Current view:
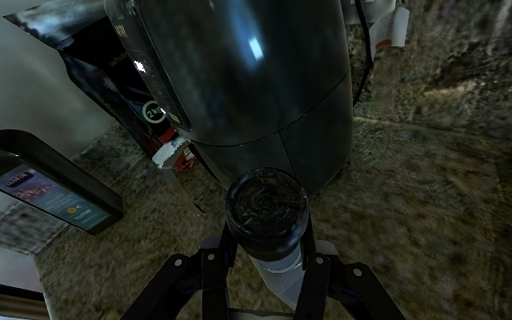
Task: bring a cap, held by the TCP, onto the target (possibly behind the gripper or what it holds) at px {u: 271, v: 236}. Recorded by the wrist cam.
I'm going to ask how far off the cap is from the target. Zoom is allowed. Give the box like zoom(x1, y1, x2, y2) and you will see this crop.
zoom(230, 200, 350, 320)
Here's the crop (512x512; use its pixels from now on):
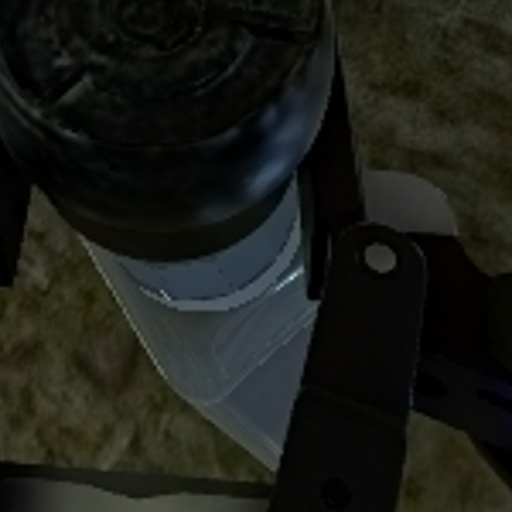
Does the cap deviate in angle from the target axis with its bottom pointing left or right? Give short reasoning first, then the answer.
Bottom at (163, 124)
30 mm back along its center line: (155, 33)
If it were straight, that would be at (111, 42)
The difference has a component of 43.2 px right
At about 6.44 px/mm, that's 43.2 / 6.44 = 6.7 mm
Its tail end leans asin(6.7 / 30) = 13° that way, so its bottom points left
Answer: Left
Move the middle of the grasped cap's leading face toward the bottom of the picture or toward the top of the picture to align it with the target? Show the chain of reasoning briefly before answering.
Bottom at (163, 124), target at (173, 156)
Gap along the axis ≈ 21.2 mm
Pushed straight on, it lands at (192, 171)
Its miss has a component of 16.7 px toward the bottom of the picture
Scale that way ≈ 5.14 px/mm
Offset = 16.7 / 5.14 = 3.2 mm
Answer: Up
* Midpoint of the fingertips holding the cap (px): (163, 53)
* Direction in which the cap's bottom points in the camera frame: [0.08, 0.69, 0.72]
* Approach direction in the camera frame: [0.30, 0.64, 0.70]
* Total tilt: 13°
